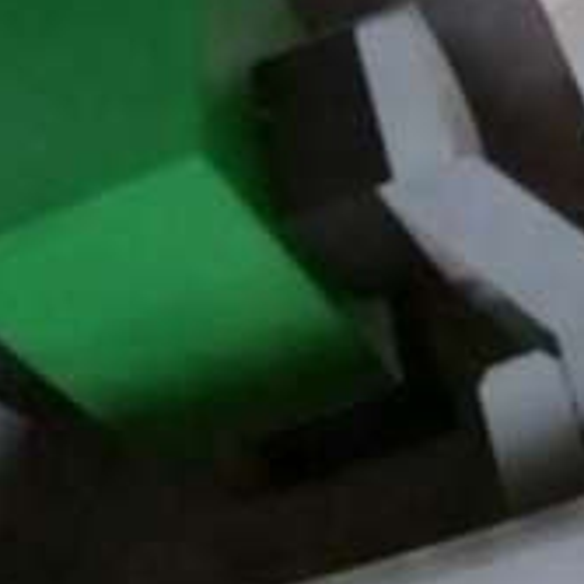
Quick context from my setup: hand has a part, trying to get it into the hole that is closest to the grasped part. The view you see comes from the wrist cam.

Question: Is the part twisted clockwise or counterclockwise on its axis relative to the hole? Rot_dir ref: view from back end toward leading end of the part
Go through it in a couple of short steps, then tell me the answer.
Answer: Across its leading end, its midline runs from (153, 314) to (378, 230)
Matched to the hole, that would run from (153, 321) to (376, 223)
So it's rolled about 4° clockwise
So: clockwise

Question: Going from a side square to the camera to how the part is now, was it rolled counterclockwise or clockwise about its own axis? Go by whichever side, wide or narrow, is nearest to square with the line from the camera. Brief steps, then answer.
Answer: Across its leading end, its midline runs from (153, 314) to (378, 230)
Square to the camera, that would run from (167, 358) to (356, 189)
So it's rolled about 28° clockwise
So: clockwise

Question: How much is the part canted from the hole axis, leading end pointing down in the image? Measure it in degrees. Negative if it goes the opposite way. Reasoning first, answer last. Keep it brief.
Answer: Leading end at (262, 274)
30 mm back along its center line: (102, 95)
If it were straight, that would be at (165, 182)
The difference has a component of 103.4 px up in the image
At about 11.2 px/mm, that's 103.4 / 11.2 = 9.2 mm
Its back end leans asin(9.2 / 30) = 18° that way, so its leading end points down in the image
So: 18

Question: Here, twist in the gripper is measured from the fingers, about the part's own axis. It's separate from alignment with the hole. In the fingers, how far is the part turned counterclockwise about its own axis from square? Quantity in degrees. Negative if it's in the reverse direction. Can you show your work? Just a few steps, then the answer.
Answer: Across its leading end, its midline runs from (153, 314) to (378, 230)
Square in the fingers, that would run from (153, 316) to (377, 228)
So it's rolled about 1° clockwise
So: -1

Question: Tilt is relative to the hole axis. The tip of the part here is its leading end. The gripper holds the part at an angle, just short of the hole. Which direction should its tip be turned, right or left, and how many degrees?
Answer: Left, 13 degrees

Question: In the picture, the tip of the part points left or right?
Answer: right
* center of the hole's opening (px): (295, 310)
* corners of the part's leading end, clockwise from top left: (150, 181), (353, 97), (406, 390), (158, 471)
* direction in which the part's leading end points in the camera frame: [0.46, 0.64, 0.62]
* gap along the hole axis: 17.3 mm
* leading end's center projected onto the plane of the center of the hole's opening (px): (301, 311)
